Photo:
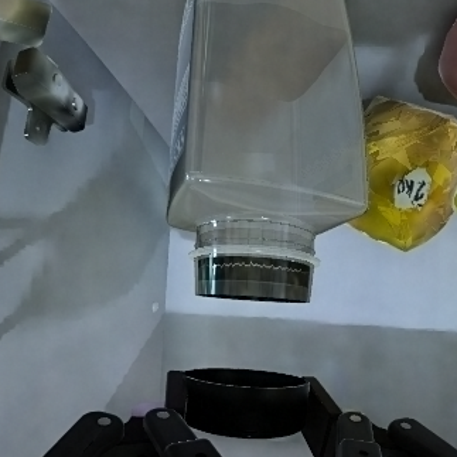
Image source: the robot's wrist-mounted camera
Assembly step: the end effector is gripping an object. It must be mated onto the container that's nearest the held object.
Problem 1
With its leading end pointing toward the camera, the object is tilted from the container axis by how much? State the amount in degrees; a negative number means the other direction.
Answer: -1

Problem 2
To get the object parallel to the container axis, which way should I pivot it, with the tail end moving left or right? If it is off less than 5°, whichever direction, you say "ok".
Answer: ok

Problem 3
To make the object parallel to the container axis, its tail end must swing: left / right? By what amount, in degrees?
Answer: 0°
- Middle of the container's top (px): (252, 298)
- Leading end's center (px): (245, 376)
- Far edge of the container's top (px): (252, 300)
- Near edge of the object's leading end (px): (244, 387)
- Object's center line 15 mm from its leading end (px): (242, 411)
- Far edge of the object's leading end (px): (246, 369)
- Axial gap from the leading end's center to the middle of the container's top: 33.0 mm
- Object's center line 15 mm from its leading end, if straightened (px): (242, 410)
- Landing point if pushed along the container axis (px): (251, 298)
